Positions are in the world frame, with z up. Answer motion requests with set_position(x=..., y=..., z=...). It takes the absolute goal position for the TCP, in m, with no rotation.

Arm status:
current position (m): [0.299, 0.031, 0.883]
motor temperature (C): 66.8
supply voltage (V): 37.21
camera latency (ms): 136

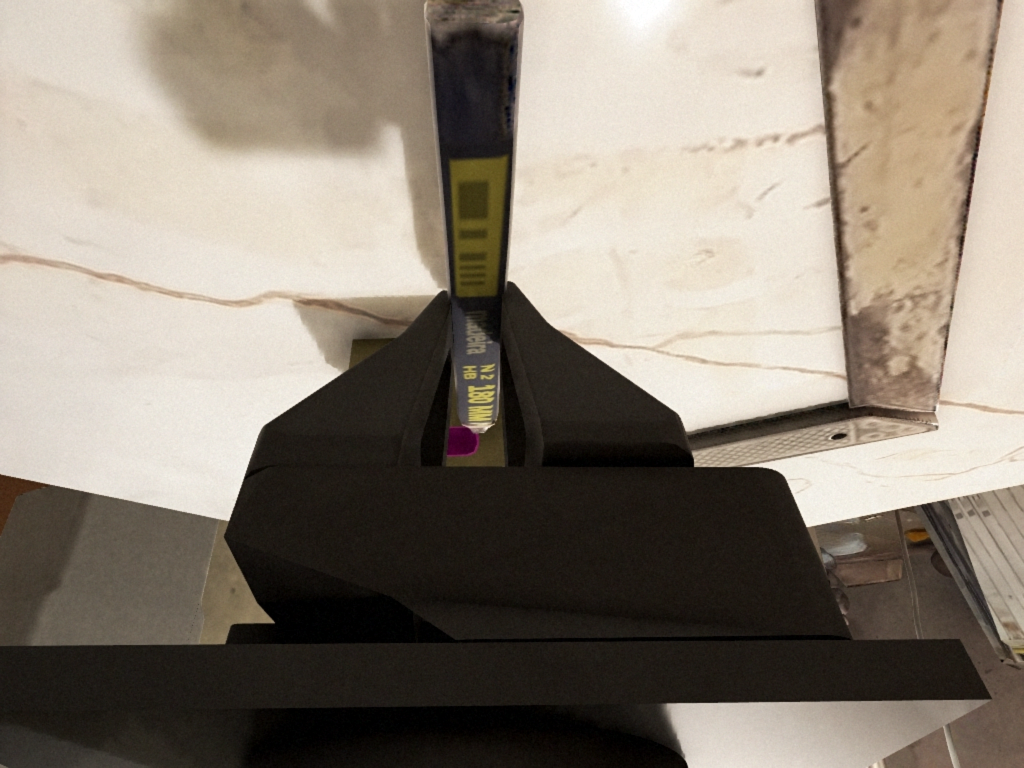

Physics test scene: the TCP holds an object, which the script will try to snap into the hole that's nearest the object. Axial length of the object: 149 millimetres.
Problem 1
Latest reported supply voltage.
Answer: 37.21 V
